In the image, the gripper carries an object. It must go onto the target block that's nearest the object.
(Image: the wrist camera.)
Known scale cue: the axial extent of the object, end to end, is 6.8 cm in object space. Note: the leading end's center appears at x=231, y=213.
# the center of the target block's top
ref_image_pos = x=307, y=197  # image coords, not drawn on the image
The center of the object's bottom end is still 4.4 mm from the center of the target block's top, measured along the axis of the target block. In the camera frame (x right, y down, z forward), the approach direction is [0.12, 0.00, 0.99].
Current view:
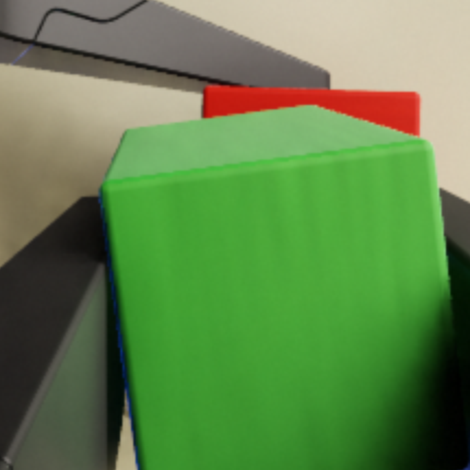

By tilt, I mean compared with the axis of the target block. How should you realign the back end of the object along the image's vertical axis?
Tilt it up

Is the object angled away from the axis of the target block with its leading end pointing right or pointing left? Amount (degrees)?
left, 6°

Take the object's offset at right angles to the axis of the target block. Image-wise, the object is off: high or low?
Low

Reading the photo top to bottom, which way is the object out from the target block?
Toward the bottom

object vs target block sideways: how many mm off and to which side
11 mm, left

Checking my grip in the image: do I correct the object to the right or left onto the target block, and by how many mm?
Right, 11 mm

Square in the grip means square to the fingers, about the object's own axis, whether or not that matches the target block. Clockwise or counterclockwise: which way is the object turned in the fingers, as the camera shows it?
counterclockwise

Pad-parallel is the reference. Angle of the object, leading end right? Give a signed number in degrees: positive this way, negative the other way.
0

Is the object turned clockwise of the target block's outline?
No.

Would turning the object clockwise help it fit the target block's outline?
Yes.
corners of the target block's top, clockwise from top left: x=201, y=84, x=422, y=90, x=415, y=313, x=194, y=302
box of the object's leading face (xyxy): [122, 103, 339, 321]
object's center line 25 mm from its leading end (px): x=245, y=242
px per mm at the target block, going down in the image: 6.8
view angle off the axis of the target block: 3°
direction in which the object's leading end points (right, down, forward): [0.01, -0.08, 1.00]
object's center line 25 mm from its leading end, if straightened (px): x=223, y=225
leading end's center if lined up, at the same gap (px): x=308, y=198
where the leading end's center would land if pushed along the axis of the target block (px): x=232, y=211
